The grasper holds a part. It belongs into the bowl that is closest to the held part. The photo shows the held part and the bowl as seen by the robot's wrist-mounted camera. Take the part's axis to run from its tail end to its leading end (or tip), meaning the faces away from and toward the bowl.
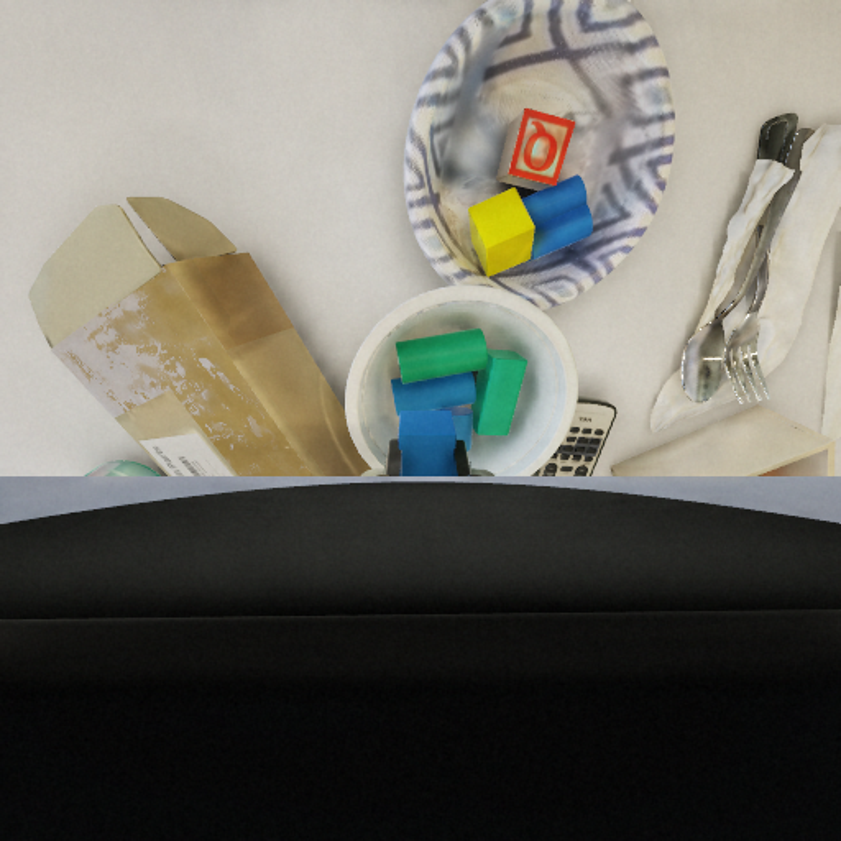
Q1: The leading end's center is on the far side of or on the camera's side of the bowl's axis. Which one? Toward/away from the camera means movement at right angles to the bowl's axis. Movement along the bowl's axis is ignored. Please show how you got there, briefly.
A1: Leading end at (425,453), bowl at (461,409)
Gap along the axis ≈ 26.2 mm
Pushed straight in, it lands at (423,432)
Its miss has a component of 16.1 px away from the camera
Scale that way ≈ 1.3 px/mm
Offset = 16.1 / 1.3 = 12.4 mm
=> far side
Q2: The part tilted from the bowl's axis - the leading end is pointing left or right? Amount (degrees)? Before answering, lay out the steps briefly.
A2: Leading end at (425,453)
20 mm back along its center line: (426,472)
If it were straight, that would be at (426,471)
The difference has a component of 0.7 px left
At about 1.73 px/mm, that's 0.7 / 1.73 = 0.4 mm
Its tail end leans asin(0.4 / 20) = 1° that way, so its leading end points right
=> 1 deg right
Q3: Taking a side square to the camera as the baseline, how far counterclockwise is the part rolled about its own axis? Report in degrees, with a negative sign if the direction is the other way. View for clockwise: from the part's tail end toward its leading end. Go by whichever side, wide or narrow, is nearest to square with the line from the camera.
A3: -3
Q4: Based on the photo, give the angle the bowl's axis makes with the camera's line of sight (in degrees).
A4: 27
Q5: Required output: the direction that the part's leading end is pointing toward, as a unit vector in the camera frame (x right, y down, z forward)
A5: [-0.02, -0.46, 0.89]
